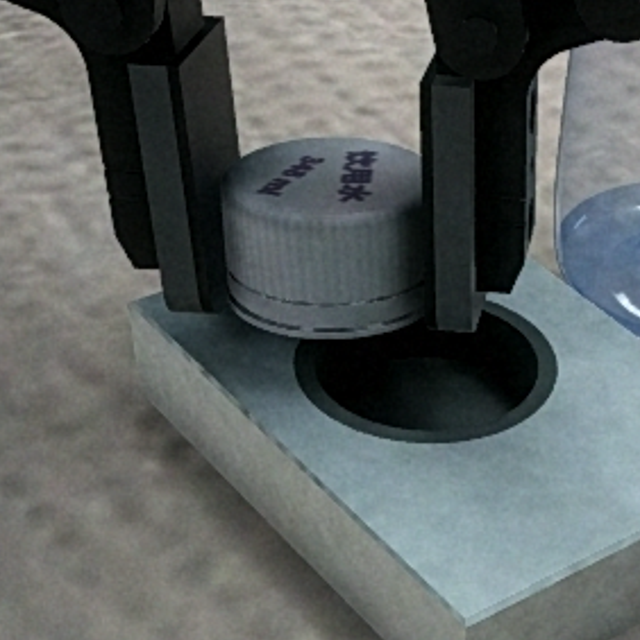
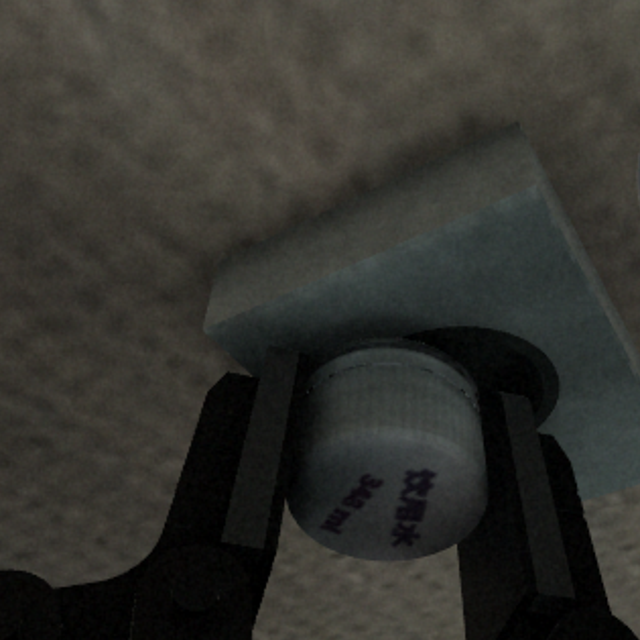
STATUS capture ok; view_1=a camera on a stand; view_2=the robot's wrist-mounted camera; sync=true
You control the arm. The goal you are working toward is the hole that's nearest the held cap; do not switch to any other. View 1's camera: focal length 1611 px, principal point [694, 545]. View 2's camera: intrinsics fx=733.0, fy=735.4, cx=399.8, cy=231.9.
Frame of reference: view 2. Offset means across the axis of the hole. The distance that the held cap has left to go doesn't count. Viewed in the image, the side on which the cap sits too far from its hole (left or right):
Left
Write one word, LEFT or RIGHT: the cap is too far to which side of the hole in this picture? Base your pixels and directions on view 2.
LEFT
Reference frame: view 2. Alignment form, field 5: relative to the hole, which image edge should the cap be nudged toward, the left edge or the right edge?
Right edge
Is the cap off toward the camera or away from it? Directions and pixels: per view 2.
toward
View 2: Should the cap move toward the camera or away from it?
away
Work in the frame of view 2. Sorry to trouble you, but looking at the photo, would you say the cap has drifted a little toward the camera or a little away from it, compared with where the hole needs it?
toward
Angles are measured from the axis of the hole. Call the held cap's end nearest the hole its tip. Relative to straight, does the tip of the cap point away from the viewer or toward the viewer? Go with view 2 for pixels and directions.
away
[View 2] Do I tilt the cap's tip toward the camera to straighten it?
Yes.
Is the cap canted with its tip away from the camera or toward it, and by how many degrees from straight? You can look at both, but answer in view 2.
Tip away from the camera, 7°
